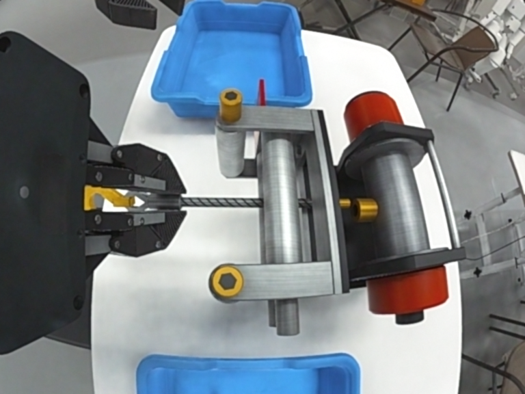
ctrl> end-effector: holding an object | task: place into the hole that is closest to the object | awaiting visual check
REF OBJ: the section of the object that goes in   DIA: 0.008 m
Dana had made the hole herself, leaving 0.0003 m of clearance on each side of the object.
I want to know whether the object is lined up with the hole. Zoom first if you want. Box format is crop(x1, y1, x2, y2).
crop(310, 170, 410, 270)
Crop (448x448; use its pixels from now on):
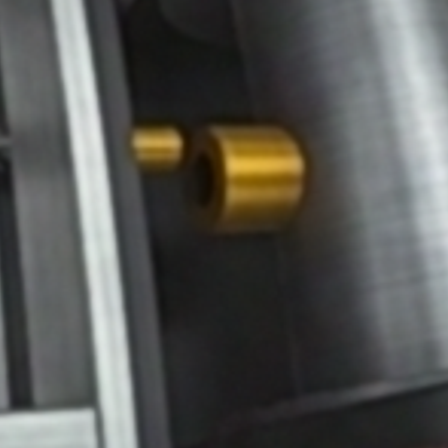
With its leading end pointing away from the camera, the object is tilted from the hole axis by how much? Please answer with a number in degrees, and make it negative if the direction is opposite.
0
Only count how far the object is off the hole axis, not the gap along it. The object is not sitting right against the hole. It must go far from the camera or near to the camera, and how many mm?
Near to the camera, by 4 mm.
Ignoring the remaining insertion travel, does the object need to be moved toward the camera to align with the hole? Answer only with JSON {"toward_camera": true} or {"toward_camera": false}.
{"toward_camera": true}
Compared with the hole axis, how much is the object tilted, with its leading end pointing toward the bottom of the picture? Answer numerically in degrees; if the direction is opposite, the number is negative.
0
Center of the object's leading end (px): (174,149)
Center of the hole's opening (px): (203,180)
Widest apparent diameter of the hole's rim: 49 px
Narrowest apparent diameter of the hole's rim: 21 px
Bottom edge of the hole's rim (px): (203,204)
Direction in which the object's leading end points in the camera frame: [0.99, 0.01, 0.10]
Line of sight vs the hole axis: 63°
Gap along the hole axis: 4 mm
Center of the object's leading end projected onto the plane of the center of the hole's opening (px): (194,149)
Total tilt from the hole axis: 1°
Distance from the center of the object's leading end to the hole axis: 7 mm
